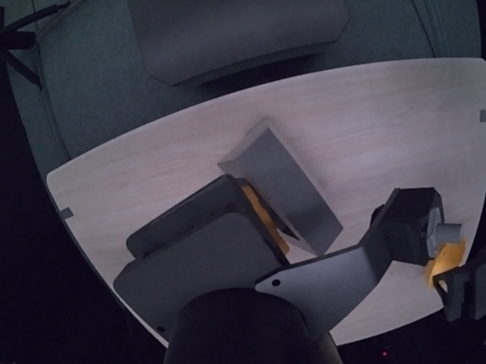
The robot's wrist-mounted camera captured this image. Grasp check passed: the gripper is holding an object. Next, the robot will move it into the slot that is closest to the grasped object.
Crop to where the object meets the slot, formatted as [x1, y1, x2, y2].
[200, 140, 320, 260]
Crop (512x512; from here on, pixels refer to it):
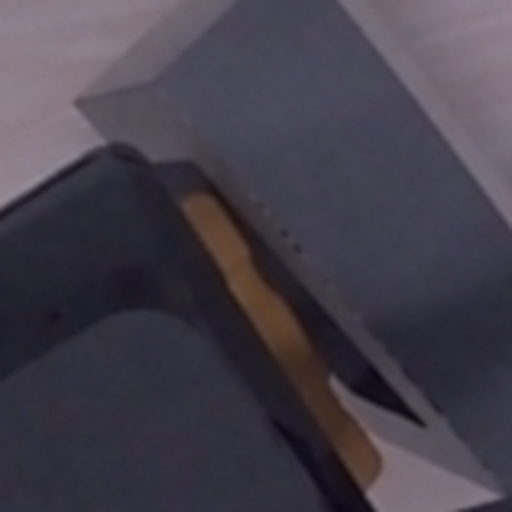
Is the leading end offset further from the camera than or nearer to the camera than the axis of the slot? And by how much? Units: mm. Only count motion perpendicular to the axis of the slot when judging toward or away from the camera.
Hard to tell from this view: probably between 9.0 mm nearer and 4.0 mm further. A closer look or another angle would help.
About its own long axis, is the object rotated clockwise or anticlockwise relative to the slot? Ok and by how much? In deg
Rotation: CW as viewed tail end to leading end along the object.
0 degrees
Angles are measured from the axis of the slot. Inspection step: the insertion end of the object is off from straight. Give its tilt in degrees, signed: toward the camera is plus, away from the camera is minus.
-16°
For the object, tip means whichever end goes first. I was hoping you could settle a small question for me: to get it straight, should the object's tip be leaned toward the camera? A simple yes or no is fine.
Yes
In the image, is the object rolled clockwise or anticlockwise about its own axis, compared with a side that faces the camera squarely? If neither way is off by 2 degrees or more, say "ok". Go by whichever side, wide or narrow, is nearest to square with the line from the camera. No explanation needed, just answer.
clockwise
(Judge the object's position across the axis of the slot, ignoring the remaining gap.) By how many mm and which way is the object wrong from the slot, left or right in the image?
2.7 mm right
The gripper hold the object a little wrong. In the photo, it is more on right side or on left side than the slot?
Right side
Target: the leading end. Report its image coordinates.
[267, 334]
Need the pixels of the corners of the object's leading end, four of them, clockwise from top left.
[142, 202], [214, 184], [392, 463], [309, 451]
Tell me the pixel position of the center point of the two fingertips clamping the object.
[152, 427]
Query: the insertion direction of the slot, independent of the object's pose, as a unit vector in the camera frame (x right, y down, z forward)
[0.68, -0.69, 0.24]
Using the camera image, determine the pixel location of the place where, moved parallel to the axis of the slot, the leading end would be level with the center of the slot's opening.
[296, 303]
